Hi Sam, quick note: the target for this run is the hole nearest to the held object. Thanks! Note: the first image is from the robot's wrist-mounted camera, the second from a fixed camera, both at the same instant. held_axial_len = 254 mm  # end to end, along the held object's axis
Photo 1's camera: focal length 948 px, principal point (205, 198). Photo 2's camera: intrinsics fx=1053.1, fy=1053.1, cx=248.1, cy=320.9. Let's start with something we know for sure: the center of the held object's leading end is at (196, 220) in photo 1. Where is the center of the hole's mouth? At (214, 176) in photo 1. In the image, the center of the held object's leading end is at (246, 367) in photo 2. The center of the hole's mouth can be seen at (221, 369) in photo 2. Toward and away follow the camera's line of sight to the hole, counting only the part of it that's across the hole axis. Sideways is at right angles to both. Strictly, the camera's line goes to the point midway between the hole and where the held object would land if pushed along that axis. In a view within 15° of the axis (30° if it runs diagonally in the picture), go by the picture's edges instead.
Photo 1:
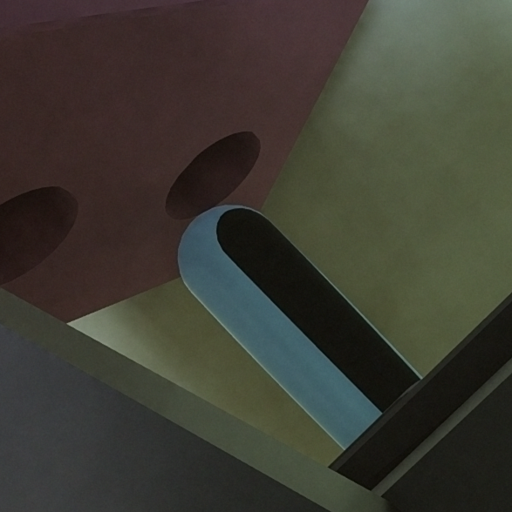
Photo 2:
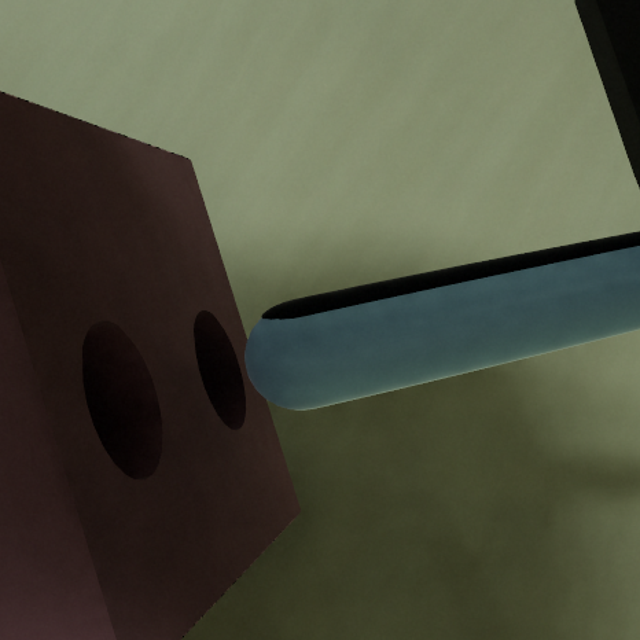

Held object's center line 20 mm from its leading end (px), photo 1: (298, 328)
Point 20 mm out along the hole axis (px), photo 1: (309, 271)
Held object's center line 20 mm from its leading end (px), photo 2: (411, 333)
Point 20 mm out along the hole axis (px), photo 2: (368, 323)
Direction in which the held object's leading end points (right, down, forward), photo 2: [-0.97, 0.20, 0.16]
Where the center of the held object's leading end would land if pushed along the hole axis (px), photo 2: (203, 380)
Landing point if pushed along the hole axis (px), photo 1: (170, 193)
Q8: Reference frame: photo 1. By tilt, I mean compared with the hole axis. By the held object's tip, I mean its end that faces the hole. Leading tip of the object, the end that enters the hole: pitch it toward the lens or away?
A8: Away
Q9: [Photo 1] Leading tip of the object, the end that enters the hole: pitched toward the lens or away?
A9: Toward the lens
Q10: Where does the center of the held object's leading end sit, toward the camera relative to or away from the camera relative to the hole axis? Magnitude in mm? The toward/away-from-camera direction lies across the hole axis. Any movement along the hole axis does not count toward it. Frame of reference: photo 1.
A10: 5.8 mm toward
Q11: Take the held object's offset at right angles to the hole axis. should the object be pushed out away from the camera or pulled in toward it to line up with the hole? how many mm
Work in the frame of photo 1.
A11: pushed out away from the camera, 5.8 mm
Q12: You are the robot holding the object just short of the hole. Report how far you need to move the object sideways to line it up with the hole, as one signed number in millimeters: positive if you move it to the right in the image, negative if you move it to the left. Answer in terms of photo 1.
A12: +6.0 mm
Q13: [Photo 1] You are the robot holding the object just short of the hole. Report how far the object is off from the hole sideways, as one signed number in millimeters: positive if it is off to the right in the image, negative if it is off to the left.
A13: -6.0 mm
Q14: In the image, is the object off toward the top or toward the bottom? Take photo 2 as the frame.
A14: Bottom
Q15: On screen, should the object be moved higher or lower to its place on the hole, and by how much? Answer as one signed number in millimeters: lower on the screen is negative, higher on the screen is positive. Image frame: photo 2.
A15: +0.7 mm
